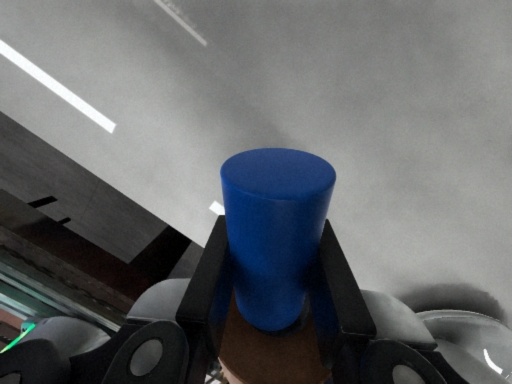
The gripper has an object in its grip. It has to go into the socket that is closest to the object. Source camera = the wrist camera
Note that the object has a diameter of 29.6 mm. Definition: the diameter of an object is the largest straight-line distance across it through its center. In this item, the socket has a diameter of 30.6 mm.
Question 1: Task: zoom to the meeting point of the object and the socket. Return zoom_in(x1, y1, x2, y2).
zoom_in(100, 94, 390, 384)
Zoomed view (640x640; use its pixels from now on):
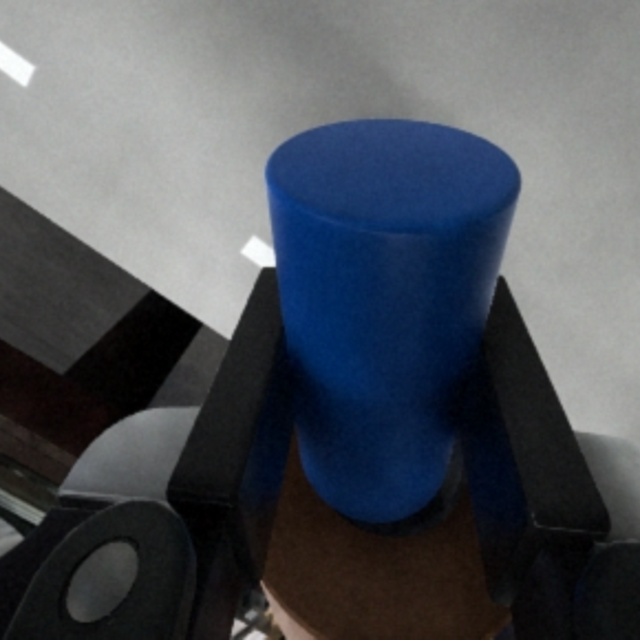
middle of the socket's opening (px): [387, 438]
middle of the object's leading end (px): [373, 436]
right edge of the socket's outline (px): [463, 454]
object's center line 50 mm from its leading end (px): [385, 230]
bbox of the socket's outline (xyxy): [313, 372, 463, 528]
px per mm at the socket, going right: 4.9
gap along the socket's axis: 3.3 mm
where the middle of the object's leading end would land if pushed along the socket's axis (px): [372, 444]
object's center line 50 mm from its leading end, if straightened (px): [392, 243]
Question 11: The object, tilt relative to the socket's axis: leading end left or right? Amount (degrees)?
right, 1°
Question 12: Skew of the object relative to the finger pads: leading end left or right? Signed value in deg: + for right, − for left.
0
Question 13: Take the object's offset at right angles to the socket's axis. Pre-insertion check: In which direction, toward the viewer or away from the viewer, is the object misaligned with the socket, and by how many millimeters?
Toward the viewer, 1.8 mm
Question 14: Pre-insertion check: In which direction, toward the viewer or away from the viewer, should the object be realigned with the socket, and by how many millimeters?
Away from the viewer, 1.8 mm
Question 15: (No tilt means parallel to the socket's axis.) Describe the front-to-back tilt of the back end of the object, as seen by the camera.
Leaning away from the camera
